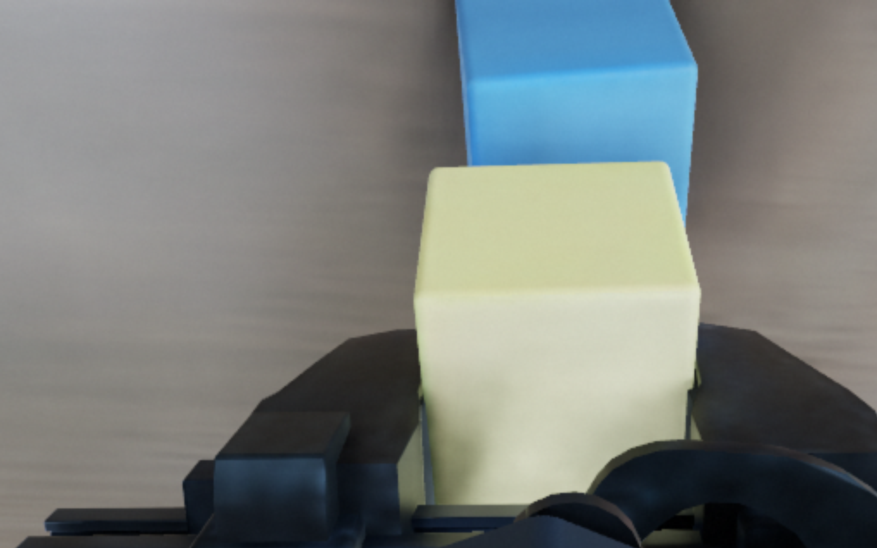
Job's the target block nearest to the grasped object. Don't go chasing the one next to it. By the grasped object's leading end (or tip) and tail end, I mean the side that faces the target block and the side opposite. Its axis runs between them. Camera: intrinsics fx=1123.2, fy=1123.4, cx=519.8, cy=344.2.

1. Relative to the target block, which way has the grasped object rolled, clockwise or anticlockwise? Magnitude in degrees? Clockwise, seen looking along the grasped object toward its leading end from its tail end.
1 degree clockwise

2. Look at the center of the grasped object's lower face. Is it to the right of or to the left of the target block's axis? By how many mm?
7.0 mm left

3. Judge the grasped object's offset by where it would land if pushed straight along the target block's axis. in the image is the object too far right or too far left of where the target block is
too far left

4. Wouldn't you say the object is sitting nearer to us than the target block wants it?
No

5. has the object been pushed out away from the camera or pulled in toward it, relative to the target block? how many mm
pushed out away from the camera, 4.7 mm

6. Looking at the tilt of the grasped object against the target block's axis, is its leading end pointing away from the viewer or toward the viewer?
away

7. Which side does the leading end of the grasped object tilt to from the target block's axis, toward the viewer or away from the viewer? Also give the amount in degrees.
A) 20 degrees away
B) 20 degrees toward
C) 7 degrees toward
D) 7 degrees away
D

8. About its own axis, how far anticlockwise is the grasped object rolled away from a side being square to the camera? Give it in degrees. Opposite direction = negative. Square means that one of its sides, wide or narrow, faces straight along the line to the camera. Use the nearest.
-2

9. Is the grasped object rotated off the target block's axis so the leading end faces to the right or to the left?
right

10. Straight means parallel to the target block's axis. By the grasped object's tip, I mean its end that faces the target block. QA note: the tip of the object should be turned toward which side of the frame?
Left
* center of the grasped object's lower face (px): (551, 364)
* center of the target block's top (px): (583, 265)
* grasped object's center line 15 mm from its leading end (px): (555, 435)
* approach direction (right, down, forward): [-0.10, -0.67, 0.73]
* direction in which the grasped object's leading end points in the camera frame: [-0.01, -0.59, 0.81]
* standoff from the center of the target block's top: 14.0 mm
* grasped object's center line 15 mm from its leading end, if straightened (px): (565, 445)
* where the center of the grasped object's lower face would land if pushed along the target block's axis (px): (540, 299)
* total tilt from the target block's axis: 8 degrees
